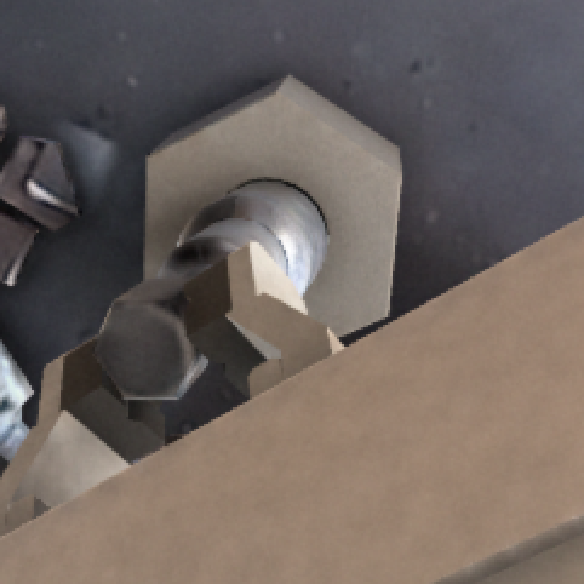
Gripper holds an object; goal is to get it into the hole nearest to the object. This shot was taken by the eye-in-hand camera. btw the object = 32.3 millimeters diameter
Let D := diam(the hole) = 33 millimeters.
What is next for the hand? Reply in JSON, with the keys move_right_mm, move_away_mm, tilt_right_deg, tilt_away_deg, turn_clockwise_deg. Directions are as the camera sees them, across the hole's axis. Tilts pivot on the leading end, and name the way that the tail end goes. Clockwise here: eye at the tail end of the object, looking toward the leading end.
{"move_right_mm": -0.3, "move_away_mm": 0.0, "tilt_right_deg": 7, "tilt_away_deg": 3, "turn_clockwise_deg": 0}
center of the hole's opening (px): (267, 237)
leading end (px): (267, 240)
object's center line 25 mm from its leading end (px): (248, 257)
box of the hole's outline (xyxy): [207, 177, 328, 295]
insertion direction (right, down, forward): [0.14, -0.28, 0.95]
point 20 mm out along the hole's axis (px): (260, 257)
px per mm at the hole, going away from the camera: 3.5
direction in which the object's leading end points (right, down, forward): [0.22, -0.19, 0.96]
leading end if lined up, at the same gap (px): (266, 240)
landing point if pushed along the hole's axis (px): (269, 237)
